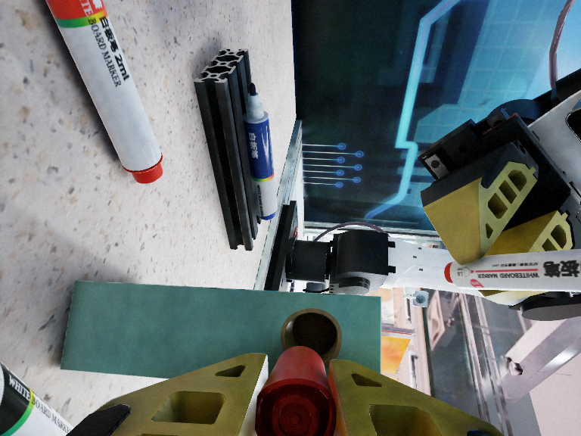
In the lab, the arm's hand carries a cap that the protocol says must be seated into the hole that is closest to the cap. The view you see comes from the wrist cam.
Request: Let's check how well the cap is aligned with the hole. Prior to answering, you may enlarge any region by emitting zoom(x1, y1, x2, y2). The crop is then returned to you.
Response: zoom(230, 226, 440, 436)
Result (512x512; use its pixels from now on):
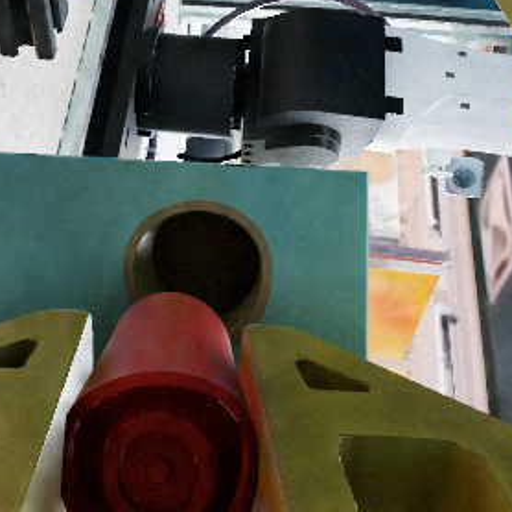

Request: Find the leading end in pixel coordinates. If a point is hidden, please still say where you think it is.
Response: (170, 354)

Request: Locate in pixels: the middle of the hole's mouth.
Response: (197, 275)

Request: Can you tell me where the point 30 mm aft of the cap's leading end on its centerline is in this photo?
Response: (161, 443)

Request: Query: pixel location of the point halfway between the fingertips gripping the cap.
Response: (160, 362)

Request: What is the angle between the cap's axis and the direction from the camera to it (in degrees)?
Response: 15 degrees

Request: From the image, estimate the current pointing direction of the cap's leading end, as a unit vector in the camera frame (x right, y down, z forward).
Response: [0.05, 0.15, 0.99]

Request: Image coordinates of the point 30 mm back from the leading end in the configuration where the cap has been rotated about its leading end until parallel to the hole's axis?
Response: (140, 422)

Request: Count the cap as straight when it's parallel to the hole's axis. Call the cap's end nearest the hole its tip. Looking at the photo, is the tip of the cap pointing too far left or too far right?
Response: It's pointing too far left.

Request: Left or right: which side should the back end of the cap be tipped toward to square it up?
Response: Left

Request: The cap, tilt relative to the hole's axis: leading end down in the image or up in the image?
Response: Up

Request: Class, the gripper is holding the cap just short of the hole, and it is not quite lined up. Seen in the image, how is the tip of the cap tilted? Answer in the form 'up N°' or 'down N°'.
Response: up 3°

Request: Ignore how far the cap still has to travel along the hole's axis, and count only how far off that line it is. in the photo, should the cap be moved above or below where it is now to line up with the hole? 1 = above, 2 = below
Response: 1
